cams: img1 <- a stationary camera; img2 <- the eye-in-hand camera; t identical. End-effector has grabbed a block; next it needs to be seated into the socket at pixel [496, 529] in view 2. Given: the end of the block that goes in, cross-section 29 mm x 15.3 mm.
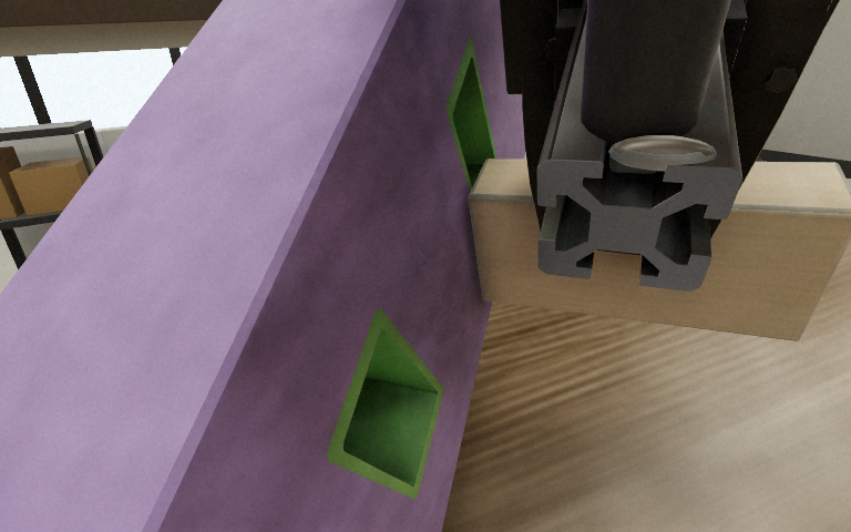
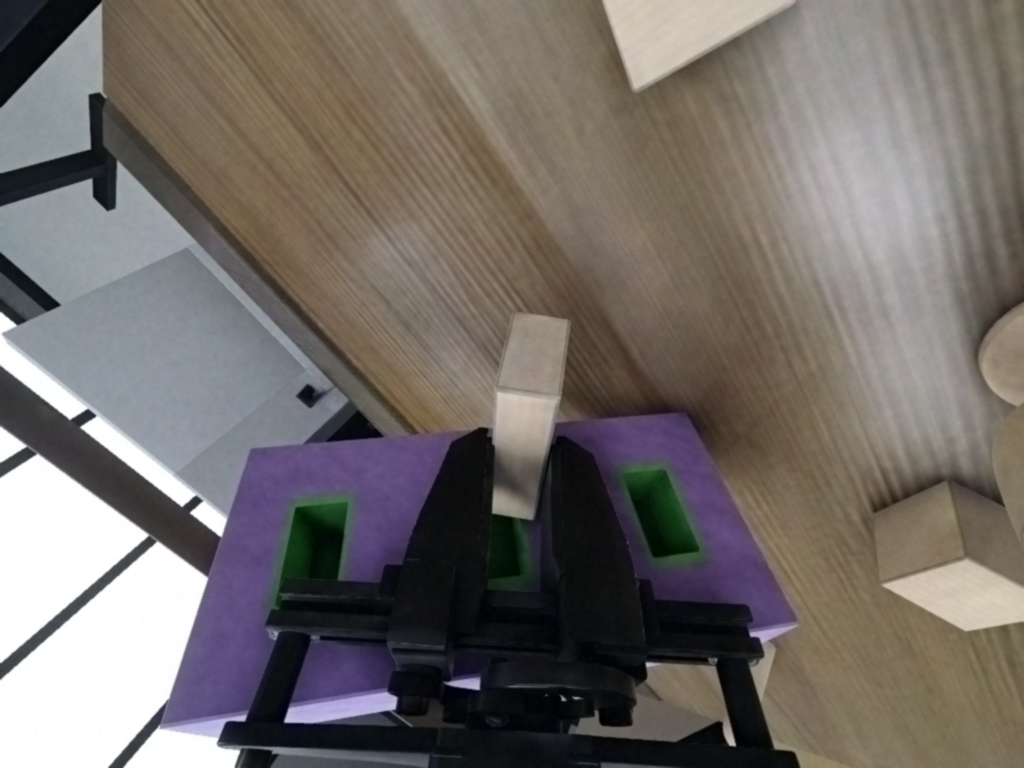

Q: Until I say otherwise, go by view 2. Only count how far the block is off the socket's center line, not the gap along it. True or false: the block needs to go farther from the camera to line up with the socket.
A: False
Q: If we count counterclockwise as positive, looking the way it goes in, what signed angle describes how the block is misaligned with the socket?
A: -17.3°
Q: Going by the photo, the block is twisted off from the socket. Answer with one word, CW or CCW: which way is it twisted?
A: CW
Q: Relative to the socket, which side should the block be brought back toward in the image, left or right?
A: Left
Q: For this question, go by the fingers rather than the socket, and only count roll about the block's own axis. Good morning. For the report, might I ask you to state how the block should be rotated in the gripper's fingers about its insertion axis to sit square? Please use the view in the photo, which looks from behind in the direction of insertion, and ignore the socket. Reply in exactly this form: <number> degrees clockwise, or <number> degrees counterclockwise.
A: 6.9 degrees counterclockwise
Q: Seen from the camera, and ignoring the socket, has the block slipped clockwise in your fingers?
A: Yes
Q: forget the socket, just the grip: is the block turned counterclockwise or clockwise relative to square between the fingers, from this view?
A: clockwise
